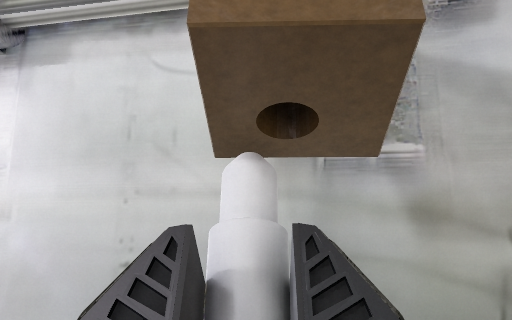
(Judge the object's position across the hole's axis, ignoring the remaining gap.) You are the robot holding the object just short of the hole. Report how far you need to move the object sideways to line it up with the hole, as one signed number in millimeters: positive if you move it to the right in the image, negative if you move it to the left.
+9.6 mm
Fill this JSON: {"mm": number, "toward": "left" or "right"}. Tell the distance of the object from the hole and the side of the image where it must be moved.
{"mm": 9.6, "toward": "right"}
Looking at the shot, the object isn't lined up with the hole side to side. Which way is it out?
Left
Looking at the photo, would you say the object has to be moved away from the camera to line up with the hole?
No
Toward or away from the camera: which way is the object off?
Away from the camera
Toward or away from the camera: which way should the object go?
Toward the camera
